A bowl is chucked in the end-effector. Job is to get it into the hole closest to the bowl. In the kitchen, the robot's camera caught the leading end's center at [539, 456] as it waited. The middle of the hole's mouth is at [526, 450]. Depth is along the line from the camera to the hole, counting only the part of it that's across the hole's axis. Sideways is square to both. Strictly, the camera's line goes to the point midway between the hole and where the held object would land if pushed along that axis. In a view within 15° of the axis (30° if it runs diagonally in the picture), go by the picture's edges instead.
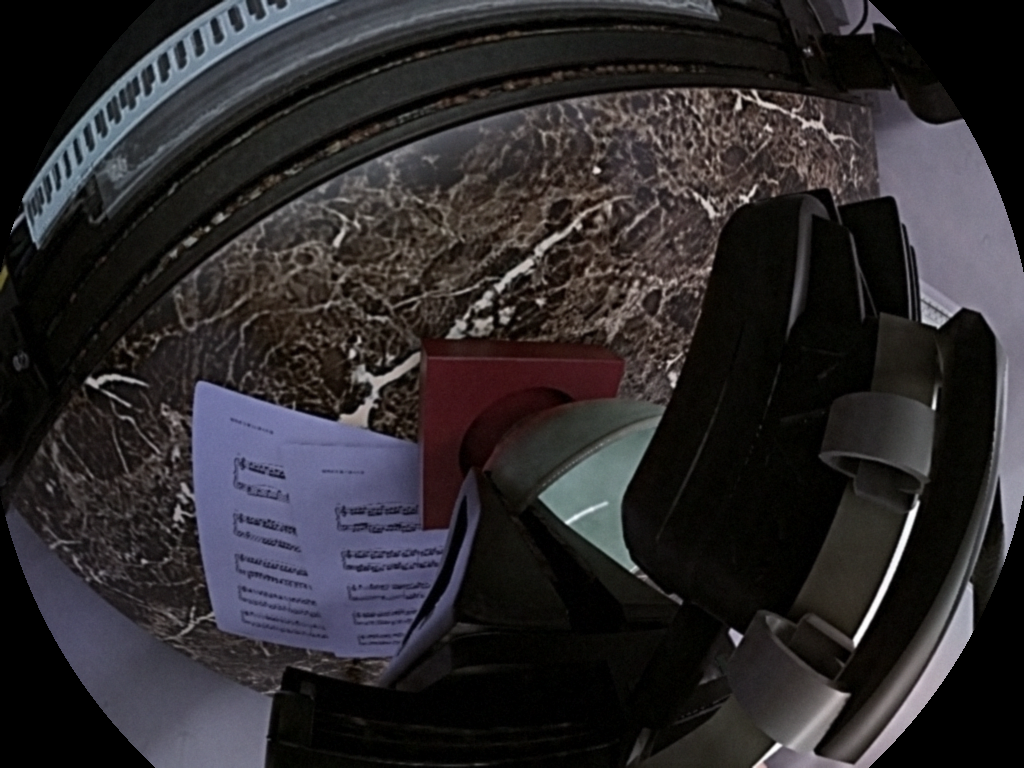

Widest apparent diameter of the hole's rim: 138 px
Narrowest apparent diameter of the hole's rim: 103 px
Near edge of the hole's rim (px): [494, 400]
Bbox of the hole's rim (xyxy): [459, 386, 586, 502]
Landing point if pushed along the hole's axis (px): [531, 445]
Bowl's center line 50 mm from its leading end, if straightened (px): [584, 524]
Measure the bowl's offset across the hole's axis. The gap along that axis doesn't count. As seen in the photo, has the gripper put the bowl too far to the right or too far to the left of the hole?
It has put it too far to the right.
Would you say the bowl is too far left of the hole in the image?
No
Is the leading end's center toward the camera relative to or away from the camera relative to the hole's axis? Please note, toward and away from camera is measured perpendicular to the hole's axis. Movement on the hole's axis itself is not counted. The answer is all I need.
Toward
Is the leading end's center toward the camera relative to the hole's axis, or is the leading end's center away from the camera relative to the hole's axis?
Toward
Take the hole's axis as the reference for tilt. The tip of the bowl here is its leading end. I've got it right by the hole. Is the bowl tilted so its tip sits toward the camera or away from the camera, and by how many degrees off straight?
Tip toward the camera, 4°
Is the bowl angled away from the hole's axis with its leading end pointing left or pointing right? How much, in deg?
Left, 3°
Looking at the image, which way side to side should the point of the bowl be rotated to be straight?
Right
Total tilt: 5°
